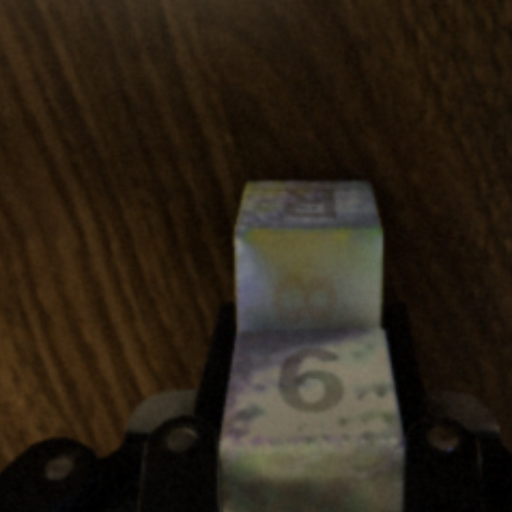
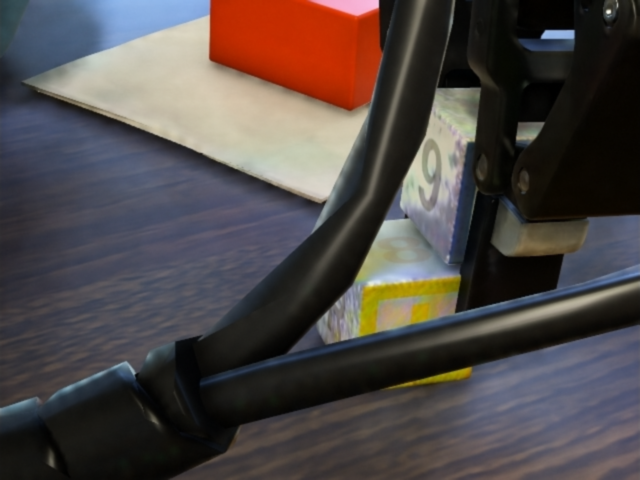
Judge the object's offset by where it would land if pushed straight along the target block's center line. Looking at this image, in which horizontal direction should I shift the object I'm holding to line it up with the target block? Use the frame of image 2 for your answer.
To the left.
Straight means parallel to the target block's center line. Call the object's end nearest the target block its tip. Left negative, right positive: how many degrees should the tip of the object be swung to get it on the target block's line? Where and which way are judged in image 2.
3°
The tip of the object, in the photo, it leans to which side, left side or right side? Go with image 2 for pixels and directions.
left
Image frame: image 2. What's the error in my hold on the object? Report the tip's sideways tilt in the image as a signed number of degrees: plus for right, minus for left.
-3°
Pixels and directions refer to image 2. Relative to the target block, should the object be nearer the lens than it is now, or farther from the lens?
Nearer
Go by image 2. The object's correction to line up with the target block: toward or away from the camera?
Toward
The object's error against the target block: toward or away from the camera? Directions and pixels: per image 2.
Away
